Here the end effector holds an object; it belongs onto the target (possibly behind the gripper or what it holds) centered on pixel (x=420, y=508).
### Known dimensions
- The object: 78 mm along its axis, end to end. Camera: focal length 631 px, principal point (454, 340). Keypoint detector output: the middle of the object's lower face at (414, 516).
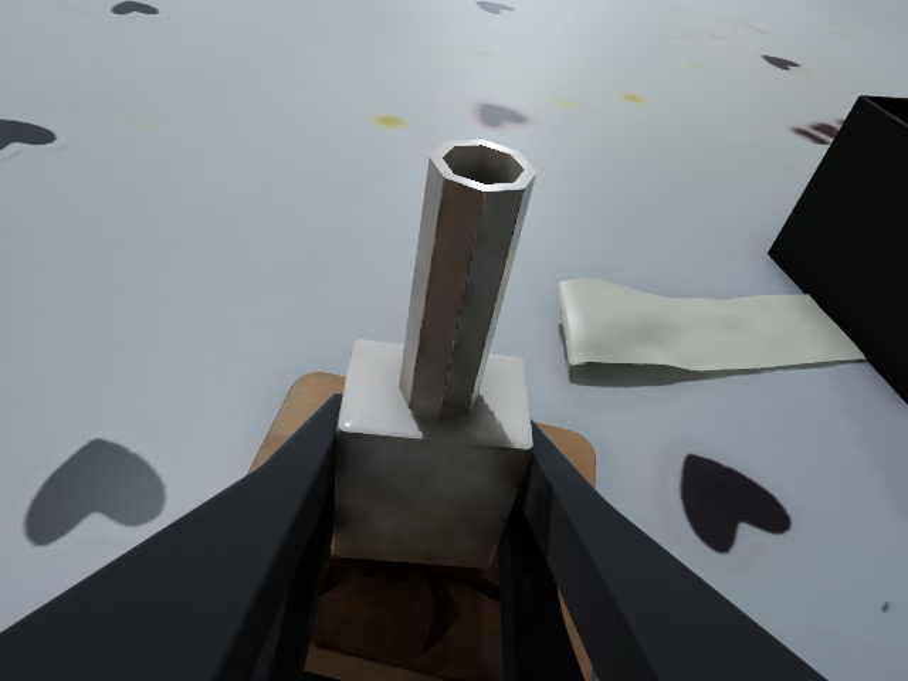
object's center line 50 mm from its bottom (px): (450, 335)
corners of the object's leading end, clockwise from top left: (346, 467), (486, 480), (489, 570), (331, 558)
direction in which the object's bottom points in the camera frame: [-0.15, 0.72, 0.67]
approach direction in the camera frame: [-0.15, 0.72, 0.68]
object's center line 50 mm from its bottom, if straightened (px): (450, 336)
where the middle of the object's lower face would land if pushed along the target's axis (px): (413, 523)

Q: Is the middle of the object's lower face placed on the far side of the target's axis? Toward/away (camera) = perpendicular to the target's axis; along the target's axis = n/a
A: no

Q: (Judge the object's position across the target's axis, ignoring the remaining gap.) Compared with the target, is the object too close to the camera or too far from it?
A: Too close

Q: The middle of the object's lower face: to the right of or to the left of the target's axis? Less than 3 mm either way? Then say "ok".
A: ok

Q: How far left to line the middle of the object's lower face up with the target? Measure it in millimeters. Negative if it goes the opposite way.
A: -1

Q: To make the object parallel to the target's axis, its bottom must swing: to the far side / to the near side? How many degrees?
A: far side, 0.3 deg

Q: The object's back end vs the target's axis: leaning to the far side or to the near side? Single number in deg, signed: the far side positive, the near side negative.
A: 0.3

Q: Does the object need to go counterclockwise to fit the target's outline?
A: No

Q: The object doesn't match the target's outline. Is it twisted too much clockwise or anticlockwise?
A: anticlockwise

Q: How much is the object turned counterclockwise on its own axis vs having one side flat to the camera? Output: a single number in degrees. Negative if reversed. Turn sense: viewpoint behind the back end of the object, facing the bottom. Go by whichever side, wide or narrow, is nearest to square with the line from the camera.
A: 6.7
